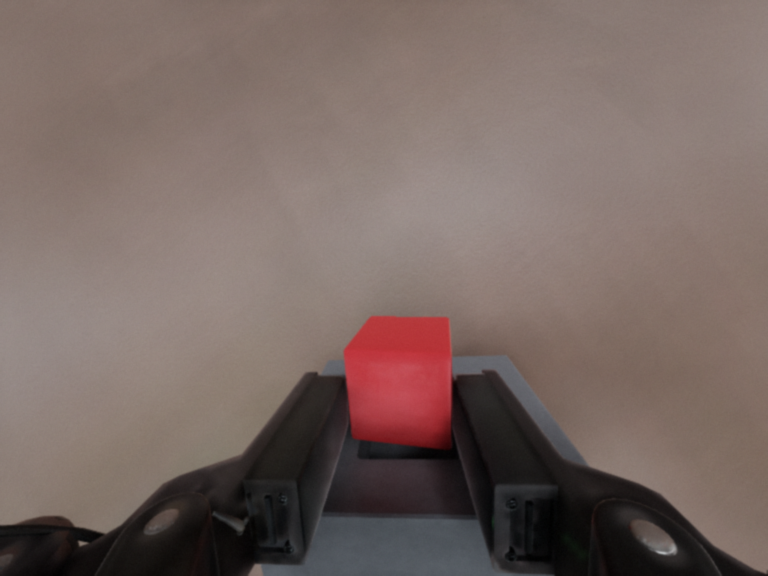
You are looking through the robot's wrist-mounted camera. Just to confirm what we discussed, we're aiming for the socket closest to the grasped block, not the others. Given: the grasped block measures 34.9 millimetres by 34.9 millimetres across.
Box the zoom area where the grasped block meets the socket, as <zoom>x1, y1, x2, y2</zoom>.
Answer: <zoom>320, 290, 570, 540</zoom>
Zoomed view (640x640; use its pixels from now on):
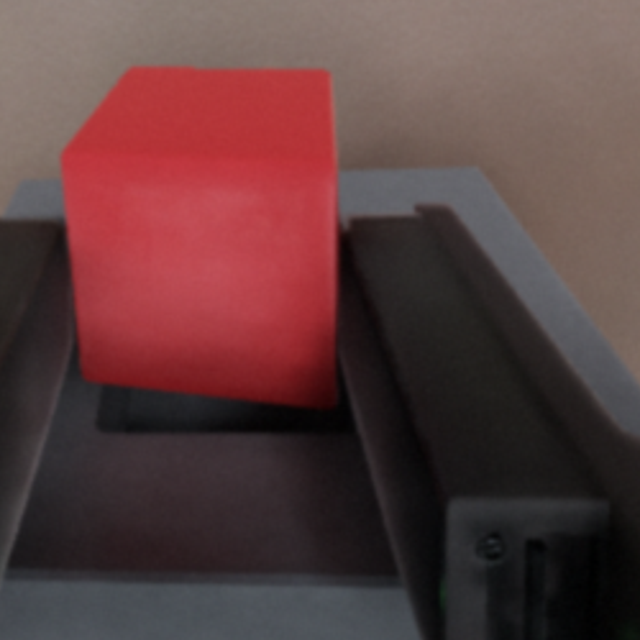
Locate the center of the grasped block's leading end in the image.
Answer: (221, 313)
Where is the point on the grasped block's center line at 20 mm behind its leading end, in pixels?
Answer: (215, 197)
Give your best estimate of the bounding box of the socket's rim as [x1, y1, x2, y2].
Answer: [93, 250, 388, 433]
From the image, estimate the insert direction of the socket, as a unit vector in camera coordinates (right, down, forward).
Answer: [0.07, 0.97, 0.25]
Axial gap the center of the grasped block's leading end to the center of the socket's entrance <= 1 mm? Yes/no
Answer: yes
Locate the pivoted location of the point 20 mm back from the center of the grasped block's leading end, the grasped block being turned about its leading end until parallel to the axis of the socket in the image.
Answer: (214, 199)
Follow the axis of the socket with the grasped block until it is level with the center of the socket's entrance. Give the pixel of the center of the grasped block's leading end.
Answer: (221, 317)
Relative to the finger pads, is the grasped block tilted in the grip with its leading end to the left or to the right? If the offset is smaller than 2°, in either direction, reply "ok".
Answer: ok
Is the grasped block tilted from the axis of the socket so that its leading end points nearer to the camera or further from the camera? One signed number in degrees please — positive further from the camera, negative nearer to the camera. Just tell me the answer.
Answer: -2.2
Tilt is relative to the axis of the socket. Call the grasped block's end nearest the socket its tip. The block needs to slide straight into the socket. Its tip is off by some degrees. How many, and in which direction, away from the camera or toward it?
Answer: 2.2 degrees, toward the camera.
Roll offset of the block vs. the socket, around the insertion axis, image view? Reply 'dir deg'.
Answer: cw 8.1
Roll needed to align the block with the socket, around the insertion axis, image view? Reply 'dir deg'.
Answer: ccw 8.1
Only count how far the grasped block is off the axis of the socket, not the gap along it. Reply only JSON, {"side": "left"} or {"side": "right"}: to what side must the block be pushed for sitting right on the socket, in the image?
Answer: {"side": "right"}
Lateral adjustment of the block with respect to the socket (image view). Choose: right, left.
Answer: Right
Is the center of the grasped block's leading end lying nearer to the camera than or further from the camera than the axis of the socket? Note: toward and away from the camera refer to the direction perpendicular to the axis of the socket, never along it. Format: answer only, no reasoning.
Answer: further
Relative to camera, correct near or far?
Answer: Near
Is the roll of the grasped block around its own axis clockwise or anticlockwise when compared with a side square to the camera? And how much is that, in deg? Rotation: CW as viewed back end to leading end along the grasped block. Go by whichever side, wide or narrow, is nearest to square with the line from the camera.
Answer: clockwise, 9.3°
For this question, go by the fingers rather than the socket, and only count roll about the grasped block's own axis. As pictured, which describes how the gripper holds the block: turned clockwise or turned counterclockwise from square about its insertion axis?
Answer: It's held turned clockwise from square.
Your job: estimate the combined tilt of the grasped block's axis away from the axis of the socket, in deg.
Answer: 2.3°
